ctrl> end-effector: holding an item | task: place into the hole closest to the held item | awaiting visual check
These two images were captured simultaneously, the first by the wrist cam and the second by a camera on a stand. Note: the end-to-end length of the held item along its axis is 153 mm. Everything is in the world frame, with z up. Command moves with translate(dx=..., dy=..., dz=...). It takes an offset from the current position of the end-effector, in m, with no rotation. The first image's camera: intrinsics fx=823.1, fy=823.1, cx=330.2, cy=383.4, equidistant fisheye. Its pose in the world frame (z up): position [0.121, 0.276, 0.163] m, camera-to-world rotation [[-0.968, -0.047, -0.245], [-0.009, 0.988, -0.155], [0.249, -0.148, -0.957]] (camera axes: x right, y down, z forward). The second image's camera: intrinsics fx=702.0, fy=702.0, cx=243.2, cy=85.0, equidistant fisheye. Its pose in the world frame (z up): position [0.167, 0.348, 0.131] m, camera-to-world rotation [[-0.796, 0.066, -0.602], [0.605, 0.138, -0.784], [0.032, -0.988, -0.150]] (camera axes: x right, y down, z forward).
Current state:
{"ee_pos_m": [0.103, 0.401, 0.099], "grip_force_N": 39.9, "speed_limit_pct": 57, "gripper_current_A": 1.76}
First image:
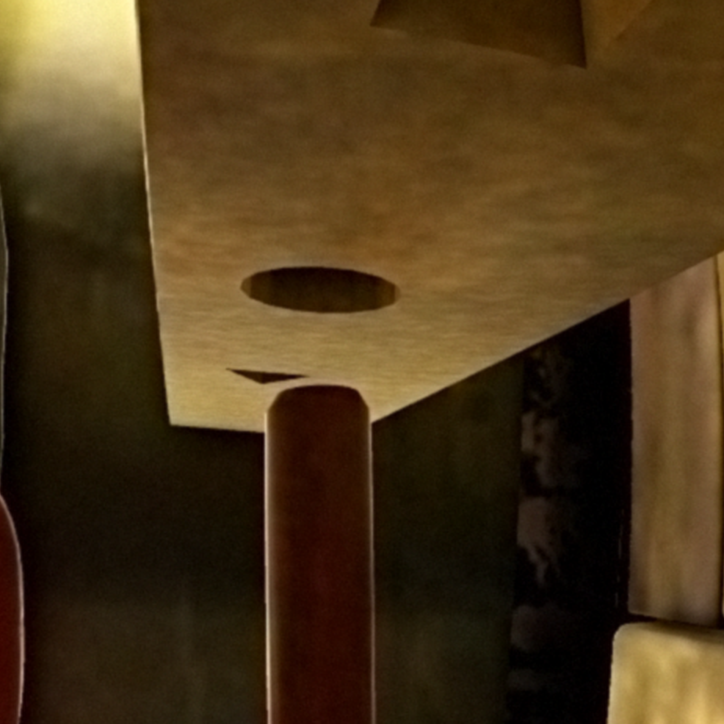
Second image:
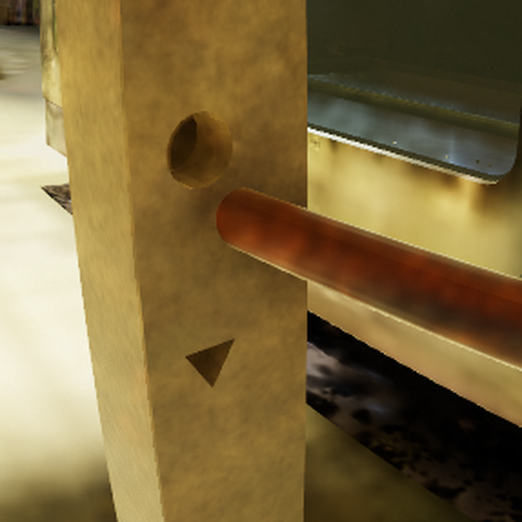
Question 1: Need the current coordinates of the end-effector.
[0.103, 0.401, 0.099]
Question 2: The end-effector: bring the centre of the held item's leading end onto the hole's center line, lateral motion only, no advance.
translate(dx=0.002, dy=0.000, dz=0.009)
